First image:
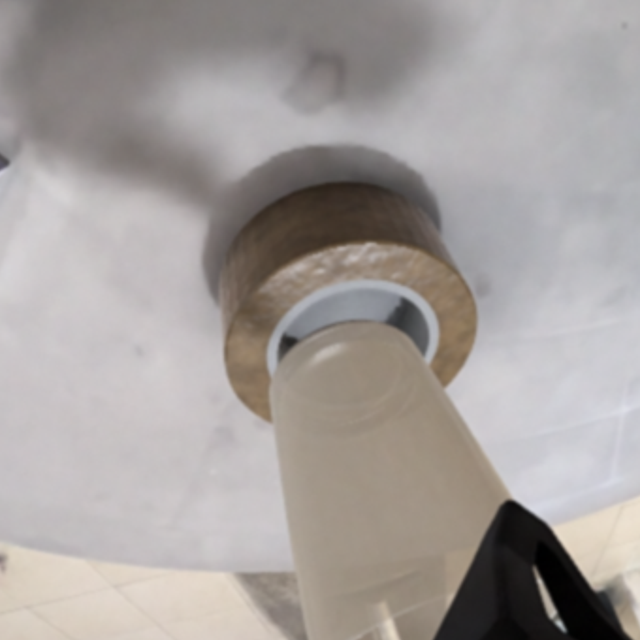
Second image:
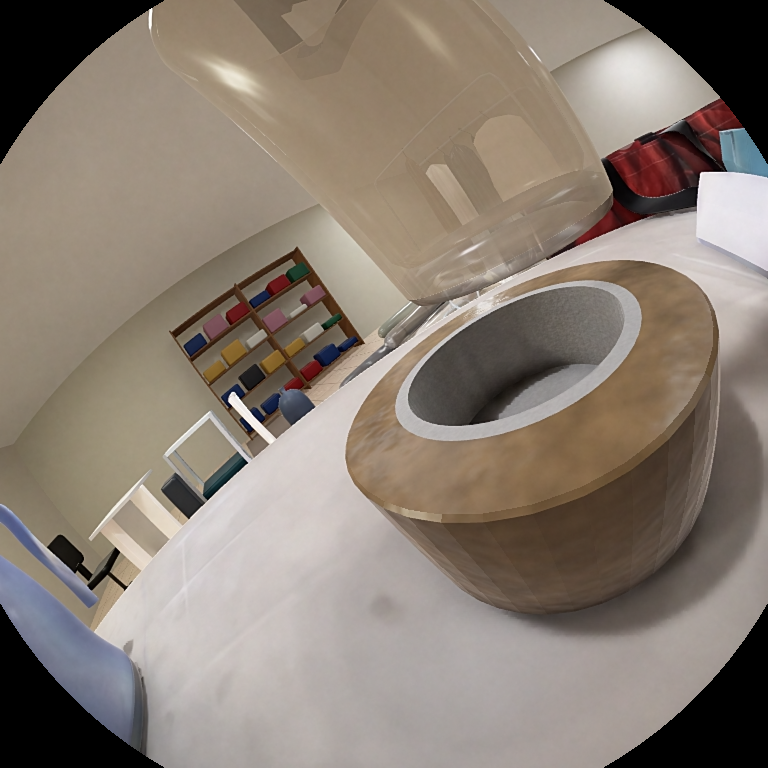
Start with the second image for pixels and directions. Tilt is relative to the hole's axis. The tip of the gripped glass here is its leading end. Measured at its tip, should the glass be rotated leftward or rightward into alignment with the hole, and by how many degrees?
Leftward, 2°

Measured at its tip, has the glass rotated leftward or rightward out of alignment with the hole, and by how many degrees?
Rightward, 2°

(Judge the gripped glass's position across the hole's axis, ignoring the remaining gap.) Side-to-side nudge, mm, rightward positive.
-10.9 mm

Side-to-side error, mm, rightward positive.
10.9 mm

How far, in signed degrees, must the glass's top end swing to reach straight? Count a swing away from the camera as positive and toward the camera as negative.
+3°

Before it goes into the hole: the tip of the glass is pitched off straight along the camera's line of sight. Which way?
Away from the lens

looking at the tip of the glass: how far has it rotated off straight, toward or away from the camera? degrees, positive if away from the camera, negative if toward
+3°
